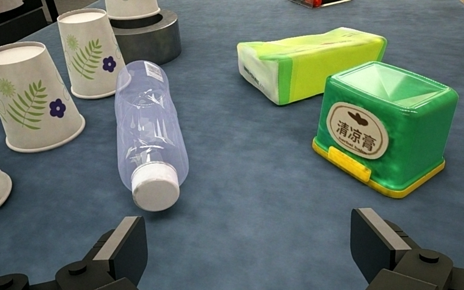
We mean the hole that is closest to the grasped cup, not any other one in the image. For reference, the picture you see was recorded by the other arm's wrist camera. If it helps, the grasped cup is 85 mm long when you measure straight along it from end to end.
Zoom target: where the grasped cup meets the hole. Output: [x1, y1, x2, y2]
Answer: [80, 0, 200, 120]
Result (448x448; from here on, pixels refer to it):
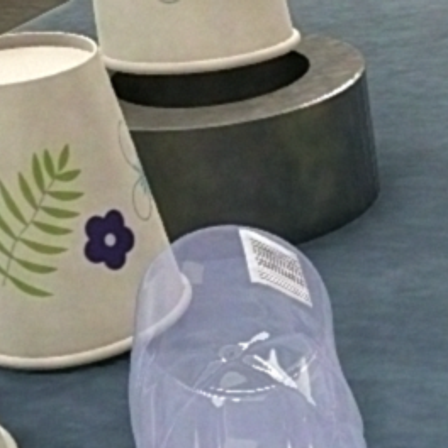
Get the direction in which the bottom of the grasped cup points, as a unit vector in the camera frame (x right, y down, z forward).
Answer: [0.05, 0.84, 0.54]
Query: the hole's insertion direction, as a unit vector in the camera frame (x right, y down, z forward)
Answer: [0.04, 0.80, 0.60]
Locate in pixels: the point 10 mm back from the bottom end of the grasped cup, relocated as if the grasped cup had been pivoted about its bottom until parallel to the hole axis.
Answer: (191, 23)
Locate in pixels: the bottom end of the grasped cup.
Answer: (196, 51)
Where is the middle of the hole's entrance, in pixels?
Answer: (206, 74)
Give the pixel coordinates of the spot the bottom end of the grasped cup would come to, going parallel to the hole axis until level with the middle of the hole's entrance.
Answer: (201, 77)
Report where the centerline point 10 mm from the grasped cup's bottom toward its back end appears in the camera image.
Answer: (191, 23)
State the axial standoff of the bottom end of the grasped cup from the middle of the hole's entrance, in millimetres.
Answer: 9.4 mm
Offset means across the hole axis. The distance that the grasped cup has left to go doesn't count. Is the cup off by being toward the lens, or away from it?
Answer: Toward the lens, 3.5 mm.
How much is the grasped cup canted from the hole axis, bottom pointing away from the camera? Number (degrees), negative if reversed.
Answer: -4
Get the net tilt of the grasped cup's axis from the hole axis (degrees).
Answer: 4 degrees
